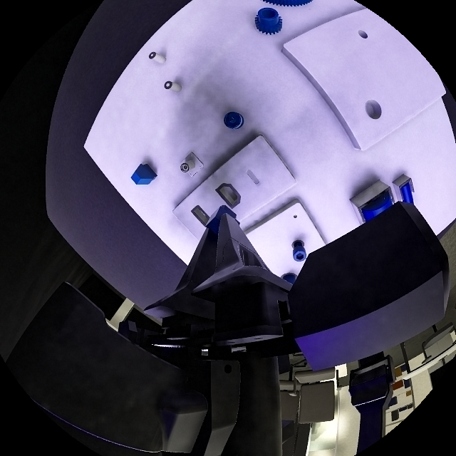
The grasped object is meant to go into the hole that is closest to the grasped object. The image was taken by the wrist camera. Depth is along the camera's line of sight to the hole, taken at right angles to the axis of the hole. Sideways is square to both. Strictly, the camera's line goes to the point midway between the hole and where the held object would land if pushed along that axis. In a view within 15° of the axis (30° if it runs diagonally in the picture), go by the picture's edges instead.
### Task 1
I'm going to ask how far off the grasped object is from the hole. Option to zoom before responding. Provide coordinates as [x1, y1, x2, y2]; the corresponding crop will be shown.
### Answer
[180, 150, 280, 250]
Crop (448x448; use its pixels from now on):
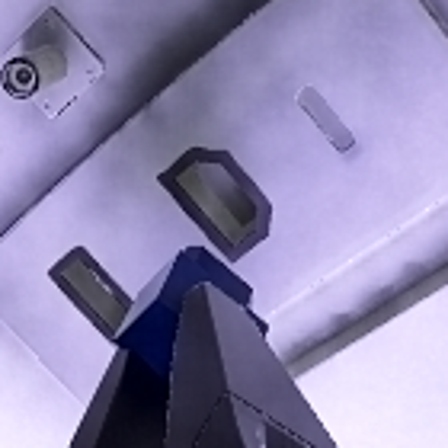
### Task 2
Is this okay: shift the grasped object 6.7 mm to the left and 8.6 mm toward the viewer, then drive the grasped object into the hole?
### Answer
Not yet. Tilt the grasped object's rear end 3 deg to the left and 3 deg toward the viewer, pivoting on its leading end. Then make that move, and push it straight in.
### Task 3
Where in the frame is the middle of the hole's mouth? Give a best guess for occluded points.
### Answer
(220, 199)
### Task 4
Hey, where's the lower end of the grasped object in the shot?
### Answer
(214, 280)
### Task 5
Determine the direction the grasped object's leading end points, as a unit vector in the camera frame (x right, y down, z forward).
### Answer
[0.19, -0.56, 0.81]
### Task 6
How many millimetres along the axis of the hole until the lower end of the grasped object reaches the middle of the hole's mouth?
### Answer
14.7 mm
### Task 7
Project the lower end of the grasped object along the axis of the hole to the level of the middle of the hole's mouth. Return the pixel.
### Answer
(230, 249)
